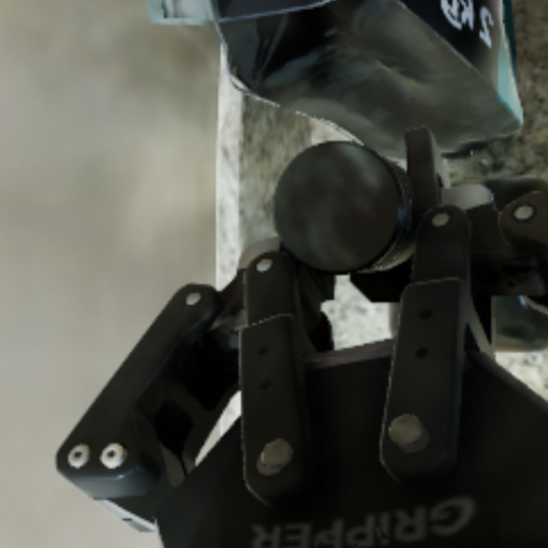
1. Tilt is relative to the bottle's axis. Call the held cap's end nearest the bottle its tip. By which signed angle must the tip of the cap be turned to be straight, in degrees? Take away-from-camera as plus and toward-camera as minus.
-10°
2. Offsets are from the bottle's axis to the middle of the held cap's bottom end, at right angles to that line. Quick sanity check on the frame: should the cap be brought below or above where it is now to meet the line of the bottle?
Below
